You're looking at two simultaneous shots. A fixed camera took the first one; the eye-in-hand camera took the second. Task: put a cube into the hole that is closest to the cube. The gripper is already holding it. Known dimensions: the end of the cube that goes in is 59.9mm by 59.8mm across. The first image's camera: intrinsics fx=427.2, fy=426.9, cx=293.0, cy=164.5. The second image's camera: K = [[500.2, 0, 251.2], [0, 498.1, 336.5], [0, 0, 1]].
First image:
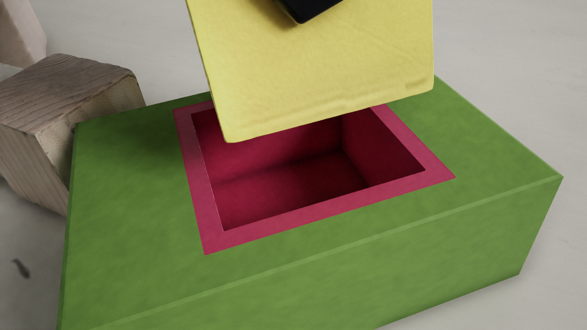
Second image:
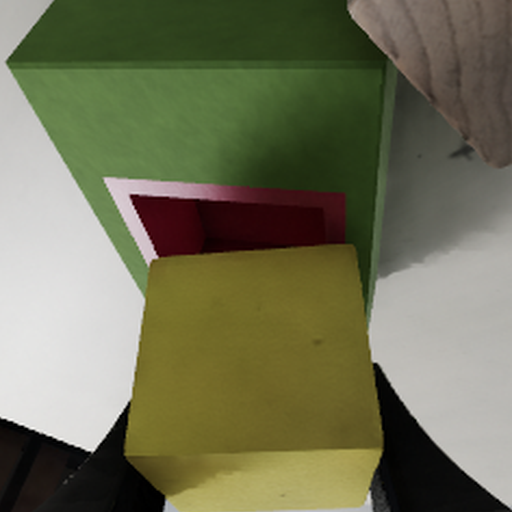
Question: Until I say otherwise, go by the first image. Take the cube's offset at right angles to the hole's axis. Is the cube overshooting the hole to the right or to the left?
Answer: right
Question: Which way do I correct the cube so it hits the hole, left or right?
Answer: left
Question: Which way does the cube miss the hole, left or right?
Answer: right
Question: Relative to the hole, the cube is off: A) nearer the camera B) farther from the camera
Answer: B
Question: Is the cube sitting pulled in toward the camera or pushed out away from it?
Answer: Pushed out away from the camera, 11 mm.
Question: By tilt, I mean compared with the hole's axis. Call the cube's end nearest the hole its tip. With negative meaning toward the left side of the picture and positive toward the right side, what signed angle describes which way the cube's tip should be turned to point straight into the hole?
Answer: -5°
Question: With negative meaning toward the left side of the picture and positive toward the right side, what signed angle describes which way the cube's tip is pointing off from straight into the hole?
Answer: +5°
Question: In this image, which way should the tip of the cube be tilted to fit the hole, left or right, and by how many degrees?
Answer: Left, 5 degrees
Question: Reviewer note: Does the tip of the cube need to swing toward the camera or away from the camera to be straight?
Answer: The tip needs to swing 14° away from the camera.
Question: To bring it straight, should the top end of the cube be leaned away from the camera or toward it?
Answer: Lean it 14 degrees toward the camera.
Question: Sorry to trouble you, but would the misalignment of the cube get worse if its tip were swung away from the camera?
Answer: No
